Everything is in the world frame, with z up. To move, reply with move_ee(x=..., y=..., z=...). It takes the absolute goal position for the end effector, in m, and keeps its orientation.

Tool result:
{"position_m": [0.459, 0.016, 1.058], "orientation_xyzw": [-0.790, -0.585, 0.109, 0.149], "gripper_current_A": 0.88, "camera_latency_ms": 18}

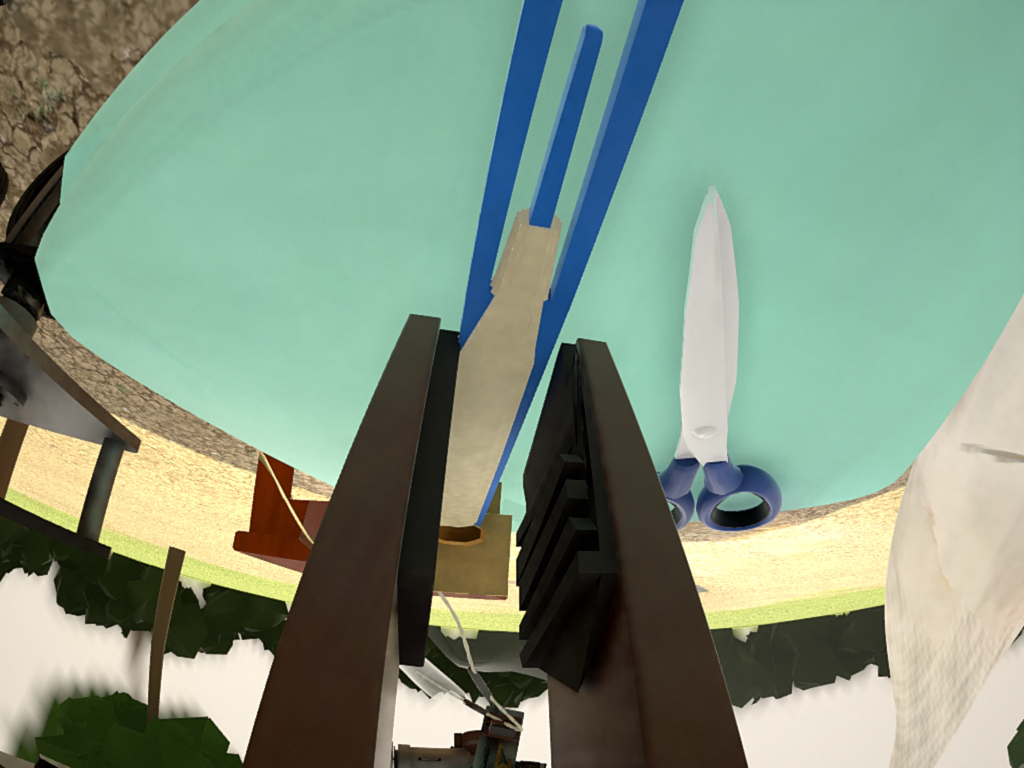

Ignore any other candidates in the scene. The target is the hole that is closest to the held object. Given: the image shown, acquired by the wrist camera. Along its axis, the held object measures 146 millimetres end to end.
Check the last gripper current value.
0.88 A
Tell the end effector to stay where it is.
move_ee(x=0.459, y=0.016, z=1.058)
